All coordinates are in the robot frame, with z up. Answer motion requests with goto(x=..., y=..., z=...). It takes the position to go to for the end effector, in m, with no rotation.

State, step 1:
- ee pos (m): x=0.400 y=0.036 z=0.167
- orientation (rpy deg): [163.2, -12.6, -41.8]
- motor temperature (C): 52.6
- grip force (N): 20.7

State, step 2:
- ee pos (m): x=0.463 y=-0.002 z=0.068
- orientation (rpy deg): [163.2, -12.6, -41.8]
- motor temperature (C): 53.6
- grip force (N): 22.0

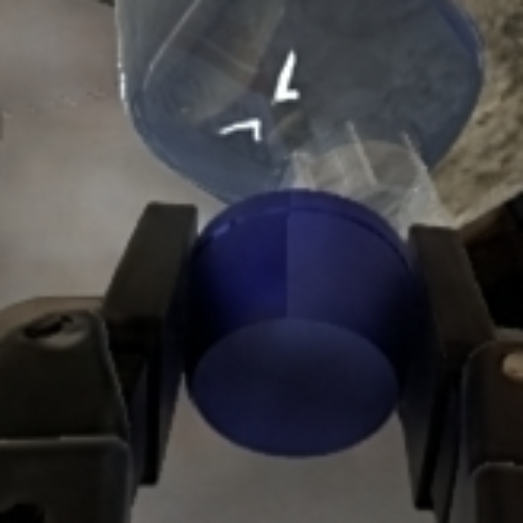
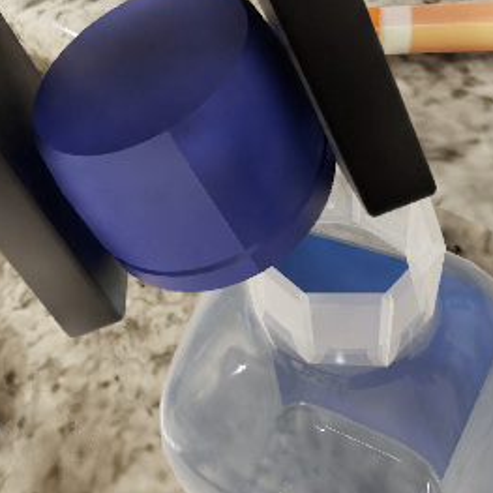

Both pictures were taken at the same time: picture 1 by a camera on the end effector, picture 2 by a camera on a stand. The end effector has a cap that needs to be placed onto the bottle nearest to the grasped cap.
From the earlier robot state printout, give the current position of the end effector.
x=0.463 y=-0.002 z=0.068

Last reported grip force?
22.0 N

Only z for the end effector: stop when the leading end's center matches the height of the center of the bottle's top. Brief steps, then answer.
Now at x=0.463 y=-0.002 z=0.068
Move by x=0.000 y=0.000 z=-0.009
x: 0.463 + 0.000 = 0.463
y: -0.002 + 0.000 = -0.002
z: 0.068 - 0.009 = 0.059
So: goto(x=0.463, y=-0.002, z=0.059)
